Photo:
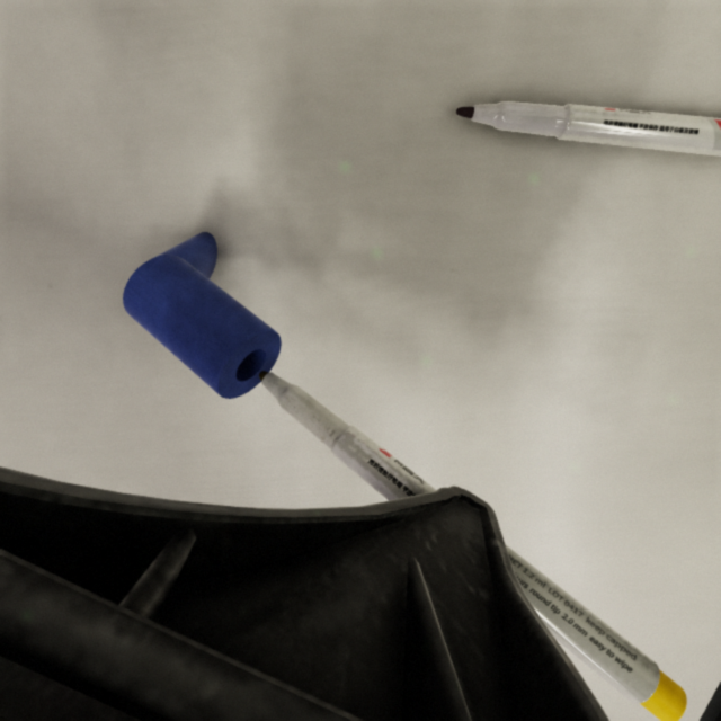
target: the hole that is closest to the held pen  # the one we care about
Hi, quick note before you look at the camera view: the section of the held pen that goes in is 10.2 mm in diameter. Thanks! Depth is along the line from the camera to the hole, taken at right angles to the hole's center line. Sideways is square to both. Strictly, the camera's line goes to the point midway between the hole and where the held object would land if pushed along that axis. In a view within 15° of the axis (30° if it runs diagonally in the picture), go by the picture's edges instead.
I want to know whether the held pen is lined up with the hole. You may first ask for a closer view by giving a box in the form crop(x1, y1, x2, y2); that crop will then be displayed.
crop(210, 280, 350, 420)
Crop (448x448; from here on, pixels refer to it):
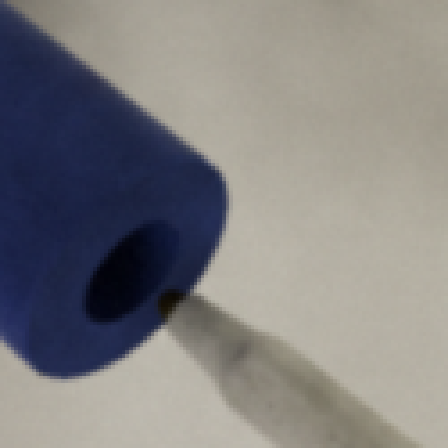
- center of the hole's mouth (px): (133, 272)
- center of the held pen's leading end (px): (162, 296)
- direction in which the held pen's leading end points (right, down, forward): [-0.78, -0.58, 0.22]
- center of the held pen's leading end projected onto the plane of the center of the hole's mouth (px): (155, 290)
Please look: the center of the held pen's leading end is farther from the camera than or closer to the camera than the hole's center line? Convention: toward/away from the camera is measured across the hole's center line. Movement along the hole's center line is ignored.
farther
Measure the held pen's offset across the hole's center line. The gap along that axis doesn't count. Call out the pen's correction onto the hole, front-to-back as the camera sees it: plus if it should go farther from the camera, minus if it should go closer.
-6 mm
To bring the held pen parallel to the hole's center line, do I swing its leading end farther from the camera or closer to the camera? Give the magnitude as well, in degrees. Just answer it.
5° farther
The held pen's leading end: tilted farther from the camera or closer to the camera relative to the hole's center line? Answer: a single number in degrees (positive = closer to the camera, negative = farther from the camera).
5
